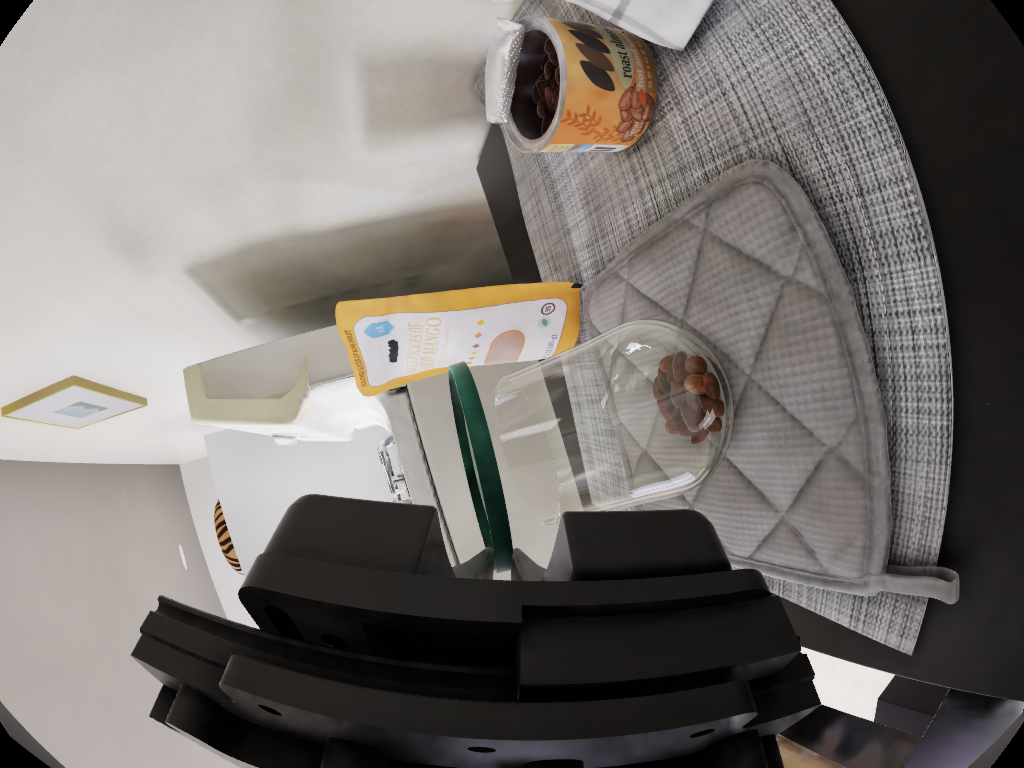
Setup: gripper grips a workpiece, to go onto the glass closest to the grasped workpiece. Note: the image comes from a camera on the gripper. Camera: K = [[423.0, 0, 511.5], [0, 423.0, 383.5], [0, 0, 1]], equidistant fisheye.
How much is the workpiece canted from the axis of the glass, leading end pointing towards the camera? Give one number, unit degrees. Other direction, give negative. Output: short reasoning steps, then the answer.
If it were straight, the workpiece would be seen about 79° from end-on
It's seen about 85° from end-on
Its rear end leans 85 - 79 = 6° away from the camera, so its leading end points towards the camera
=> 6
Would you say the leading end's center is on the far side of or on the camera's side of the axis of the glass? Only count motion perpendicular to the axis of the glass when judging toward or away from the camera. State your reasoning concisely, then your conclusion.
Leading end at [484, 466], glass at [522, 453]
Gap along the axis ≈ 18.6 mm
Pushed straight on, it lands at [524, 453]
Its miss has a component of 2.5 px towards the camera
Scale that way ≈ 0.65 px/mm
Offset = 2.5 / 0.65 = 3.8 mm
=> Camera's side
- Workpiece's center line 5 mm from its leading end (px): [472, 468]
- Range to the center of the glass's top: 18.7 cm
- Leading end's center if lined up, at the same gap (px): [482, 465]
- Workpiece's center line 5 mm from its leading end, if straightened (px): [473, 469]
